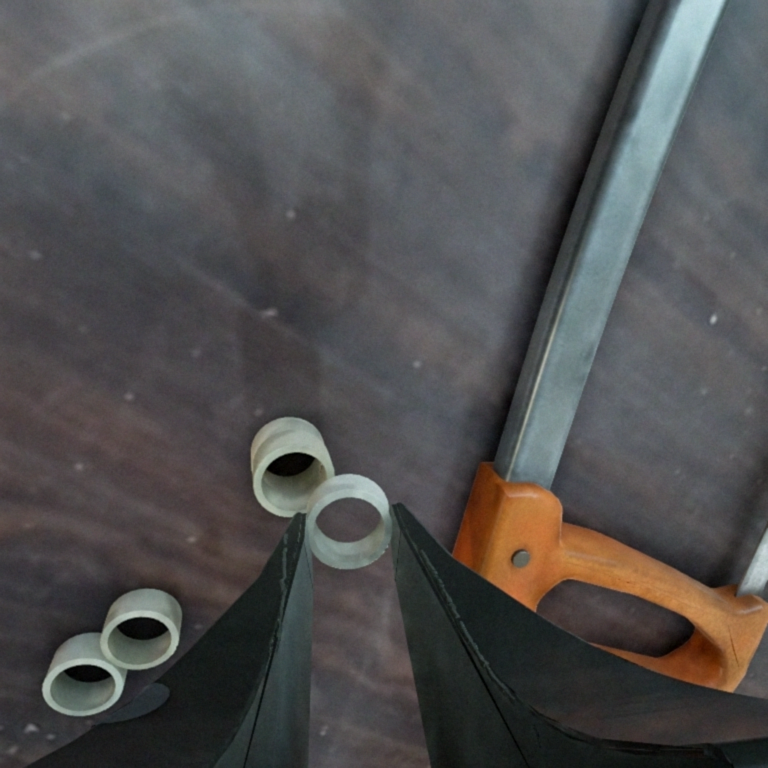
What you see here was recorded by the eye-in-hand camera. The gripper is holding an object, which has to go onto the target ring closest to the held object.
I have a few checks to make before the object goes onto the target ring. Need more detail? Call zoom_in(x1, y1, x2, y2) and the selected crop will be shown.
zoom_in(200, 330, 450, 580)
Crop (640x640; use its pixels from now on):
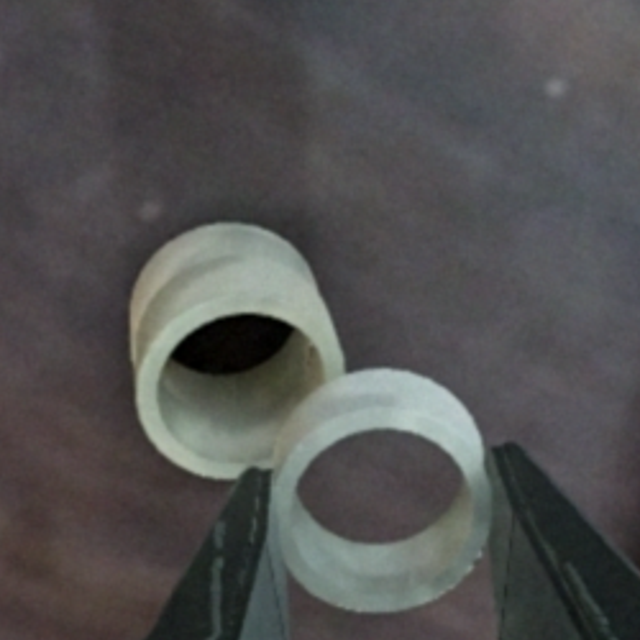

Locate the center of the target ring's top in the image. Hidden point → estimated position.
[242, 389]

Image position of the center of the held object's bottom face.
[378, 467]

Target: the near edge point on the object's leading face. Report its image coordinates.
[355, 370]

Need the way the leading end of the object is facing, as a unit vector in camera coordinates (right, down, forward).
[-0.10, -0.23, 0.97]

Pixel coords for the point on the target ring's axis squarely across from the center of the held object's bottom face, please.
[249, 425]

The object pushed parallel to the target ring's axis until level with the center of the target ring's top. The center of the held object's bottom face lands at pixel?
[366, 430]

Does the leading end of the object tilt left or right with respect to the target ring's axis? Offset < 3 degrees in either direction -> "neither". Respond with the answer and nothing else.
Right

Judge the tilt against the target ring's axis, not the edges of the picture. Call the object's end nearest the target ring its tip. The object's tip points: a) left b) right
b

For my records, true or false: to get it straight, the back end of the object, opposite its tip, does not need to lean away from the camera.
False

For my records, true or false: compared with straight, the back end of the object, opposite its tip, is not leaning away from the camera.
True

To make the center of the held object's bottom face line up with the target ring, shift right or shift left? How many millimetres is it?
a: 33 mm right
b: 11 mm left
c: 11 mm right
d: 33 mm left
b

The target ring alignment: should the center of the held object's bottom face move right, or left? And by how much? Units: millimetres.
Left, 11 mm

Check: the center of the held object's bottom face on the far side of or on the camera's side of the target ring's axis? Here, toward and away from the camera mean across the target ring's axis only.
Far side

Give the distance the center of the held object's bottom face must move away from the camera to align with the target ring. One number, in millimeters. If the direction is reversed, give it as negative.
-9
